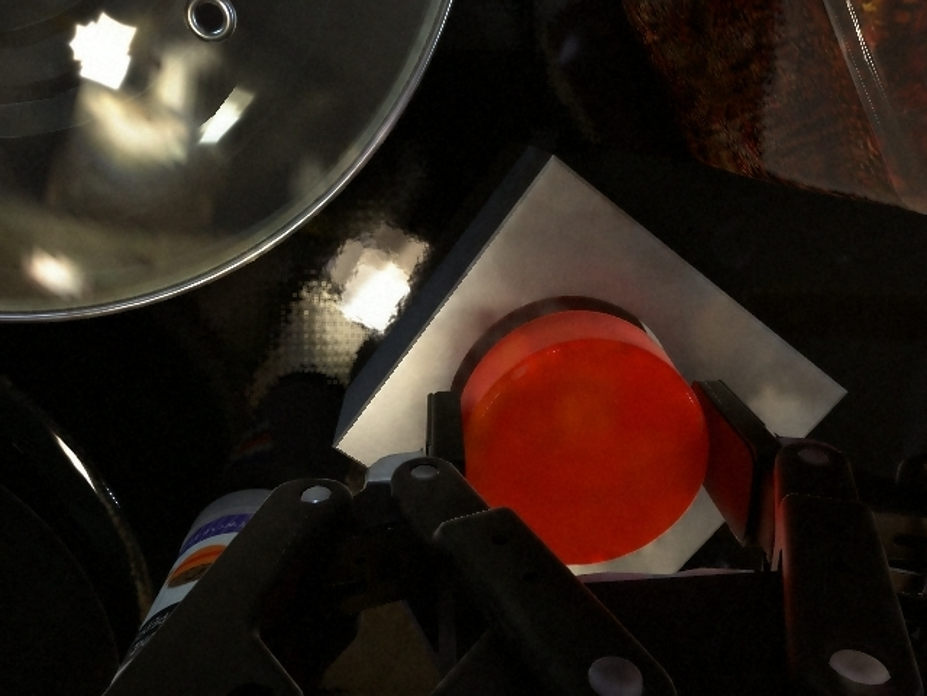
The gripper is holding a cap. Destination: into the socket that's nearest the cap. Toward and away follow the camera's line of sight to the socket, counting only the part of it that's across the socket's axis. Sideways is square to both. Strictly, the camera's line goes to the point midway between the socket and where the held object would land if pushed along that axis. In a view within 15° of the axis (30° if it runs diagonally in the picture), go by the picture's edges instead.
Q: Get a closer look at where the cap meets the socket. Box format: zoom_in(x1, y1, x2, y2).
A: zoom_in(380, 220, 820, 660)
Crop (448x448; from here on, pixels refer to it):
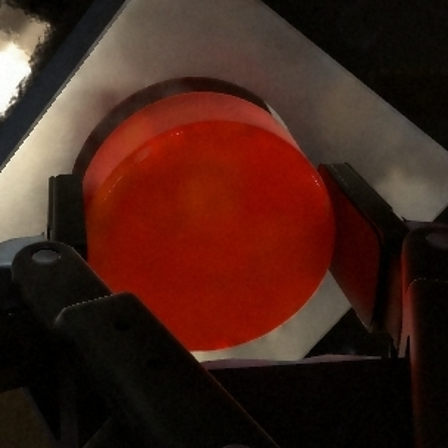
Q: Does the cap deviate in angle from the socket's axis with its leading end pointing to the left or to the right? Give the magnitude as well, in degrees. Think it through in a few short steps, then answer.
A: Leading end at x=192, y=202
20 mm back along its center line: x=207, y=241
If it were straight, that would be at x=210, y=240
The difference has a component of 2.9 px to the left
At about 4.6 px/mm, that's 2.9 / 4.6 = 0.6 mm
Its back end leans asin(0.6 / 20) = 2° that way, so its leading end points to the right
Answer: 2° right
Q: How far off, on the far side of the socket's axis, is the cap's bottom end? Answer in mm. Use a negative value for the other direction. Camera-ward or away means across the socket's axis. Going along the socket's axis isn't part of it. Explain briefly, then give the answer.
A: Leading end at x=192, y=202, socket at x=184, y=190
Gap along the axis ≈ 1.8 mm
Pushed straight in, it lands at x=190, y=199
Its miss has a component of 10.8 px further from the camera
Scale that way ≈ 3.69 px/mm
Offset = 10.8 / 3.69 = 2.9 mm
Answer: 2.9
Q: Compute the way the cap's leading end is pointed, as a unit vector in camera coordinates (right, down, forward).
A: [-0.03, -0.32, 0.95]
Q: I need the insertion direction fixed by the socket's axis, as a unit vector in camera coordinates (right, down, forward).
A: [-0.06, -0.32, 0.95]
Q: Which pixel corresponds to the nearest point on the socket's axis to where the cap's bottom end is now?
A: x=185, y=193
